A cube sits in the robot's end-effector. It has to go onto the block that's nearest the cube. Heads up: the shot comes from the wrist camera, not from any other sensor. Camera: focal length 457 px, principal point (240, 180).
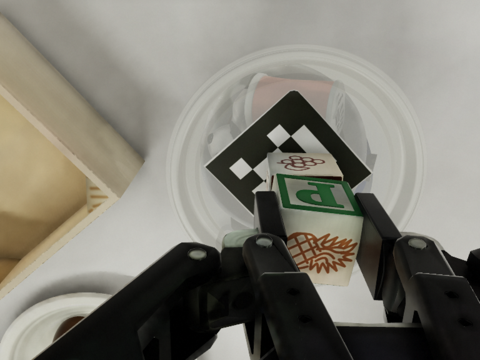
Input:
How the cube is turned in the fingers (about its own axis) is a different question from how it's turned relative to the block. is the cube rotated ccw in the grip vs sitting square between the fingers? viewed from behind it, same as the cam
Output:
no
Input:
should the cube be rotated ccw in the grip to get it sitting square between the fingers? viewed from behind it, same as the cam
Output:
yes
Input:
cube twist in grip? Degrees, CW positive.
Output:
+6°
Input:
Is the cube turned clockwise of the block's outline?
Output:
Yes.
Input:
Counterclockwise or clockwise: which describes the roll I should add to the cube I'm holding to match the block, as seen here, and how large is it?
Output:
Counterclockwise, 7°.
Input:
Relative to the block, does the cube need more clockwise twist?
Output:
No.
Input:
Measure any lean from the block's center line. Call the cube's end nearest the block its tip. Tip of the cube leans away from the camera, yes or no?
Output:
No
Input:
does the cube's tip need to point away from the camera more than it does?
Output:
yes
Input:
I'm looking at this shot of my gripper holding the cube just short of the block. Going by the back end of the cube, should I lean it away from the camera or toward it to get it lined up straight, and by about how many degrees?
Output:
Toward the camera, 4°
